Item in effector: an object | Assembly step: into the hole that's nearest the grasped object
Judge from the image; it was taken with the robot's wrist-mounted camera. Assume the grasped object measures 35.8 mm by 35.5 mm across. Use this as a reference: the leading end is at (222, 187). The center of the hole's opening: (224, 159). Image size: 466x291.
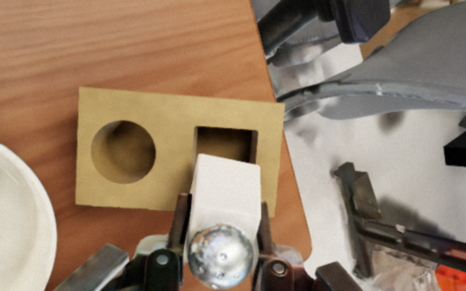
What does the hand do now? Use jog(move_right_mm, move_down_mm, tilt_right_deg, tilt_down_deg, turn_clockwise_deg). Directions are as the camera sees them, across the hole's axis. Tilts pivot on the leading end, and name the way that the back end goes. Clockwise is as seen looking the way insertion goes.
jog(0.8, -15.5, 1, -10, -8)

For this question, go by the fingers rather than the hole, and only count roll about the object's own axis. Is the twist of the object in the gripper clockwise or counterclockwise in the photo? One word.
clockwise
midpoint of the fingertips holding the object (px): (221, 211)
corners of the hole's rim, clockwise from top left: (194, 125), (258, 130), (253, 193), (190, 188)
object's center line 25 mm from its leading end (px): (222, 206)
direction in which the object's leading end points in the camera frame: [-0.02, -0.28, 0.96]
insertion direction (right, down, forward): [-0.04, -0.11, 0.99]
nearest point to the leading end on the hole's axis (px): (224, 160)
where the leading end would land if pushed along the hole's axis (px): (222, 185)
